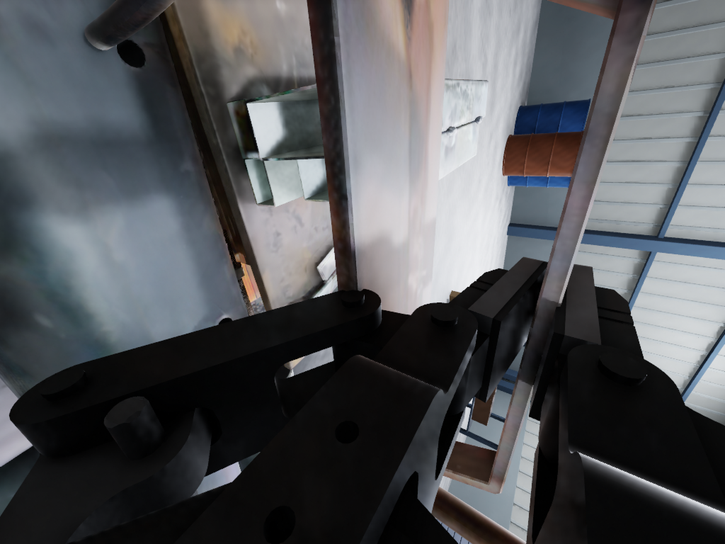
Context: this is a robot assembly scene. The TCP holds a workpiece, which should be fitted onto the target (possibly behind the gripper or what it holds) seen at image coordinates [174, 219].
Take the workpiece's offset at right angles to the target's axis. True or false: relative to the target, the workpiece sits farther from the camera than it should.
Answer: False
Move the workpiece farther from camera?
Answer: Yes
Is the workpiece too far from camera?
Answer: No
